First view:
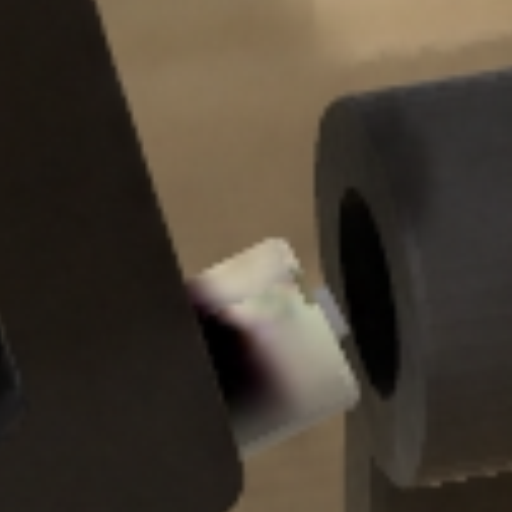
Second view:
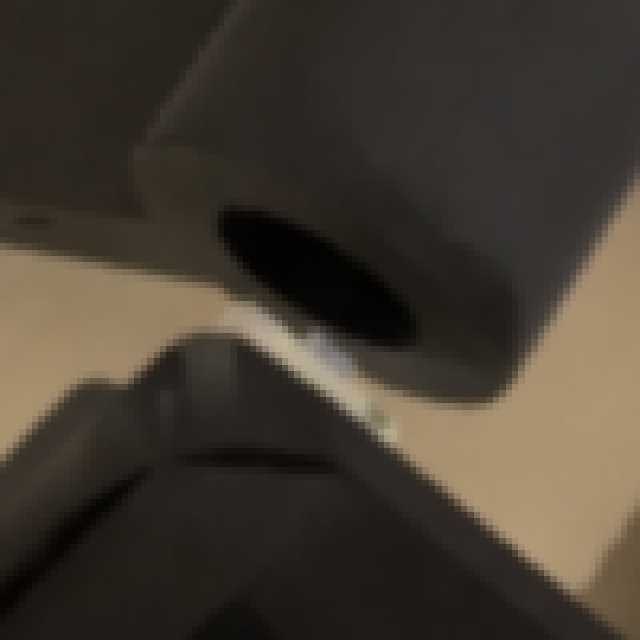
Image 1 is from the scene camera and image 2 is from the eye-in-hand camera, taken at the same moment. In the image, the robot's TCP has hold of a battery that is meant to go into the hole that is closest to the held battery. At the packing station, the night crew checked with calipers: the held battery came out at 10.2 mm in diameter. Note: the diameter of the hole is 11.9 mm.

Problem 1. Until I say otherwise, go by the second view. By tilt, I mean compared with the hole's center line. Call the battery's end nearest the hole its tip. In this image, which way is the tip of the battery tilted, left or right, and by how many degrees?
Right, 7.4 degrees
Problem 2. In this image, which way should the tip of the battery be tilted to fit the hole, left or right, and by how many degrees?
Left, 7.4 degrees
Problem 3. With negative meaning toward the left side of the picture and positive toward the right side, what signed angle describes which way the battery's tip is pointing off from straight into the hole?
+7.4°
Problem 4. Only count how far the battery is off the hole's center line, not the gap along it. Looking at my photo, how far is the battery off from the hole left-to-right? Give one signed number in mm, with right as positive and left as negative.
+3 mm
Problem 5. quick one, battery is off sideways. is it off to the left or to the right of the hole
to the right
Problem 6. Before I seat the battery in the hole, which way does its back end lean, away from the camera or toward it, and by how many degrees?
Away from the camera, by 17.9 degrees.
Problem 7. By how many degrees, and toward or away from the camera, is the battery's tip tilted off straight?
17.9 degrees, toward the camera.
